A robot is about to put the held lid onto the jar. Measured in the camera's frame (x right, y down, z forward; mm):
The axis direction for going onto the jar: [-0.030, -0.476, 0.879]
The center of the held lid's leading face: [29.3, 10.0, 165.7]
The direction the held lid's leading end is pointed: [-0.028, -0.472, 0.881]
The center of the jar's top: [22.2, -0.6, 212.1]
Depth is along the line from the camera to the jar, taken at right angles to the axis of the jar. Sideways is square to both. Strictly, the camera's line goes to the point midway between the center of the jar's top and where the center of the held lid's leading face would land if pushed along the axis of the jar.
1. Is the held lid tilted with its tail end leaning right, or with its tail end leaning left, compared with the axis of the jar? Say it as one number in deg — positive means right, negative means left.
0
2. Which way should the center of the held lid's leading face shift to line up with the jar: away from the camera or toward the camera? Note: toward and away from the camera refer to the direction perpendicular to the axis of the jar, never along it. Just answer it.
Away
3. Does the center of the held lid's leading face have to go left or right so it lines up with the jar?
Left
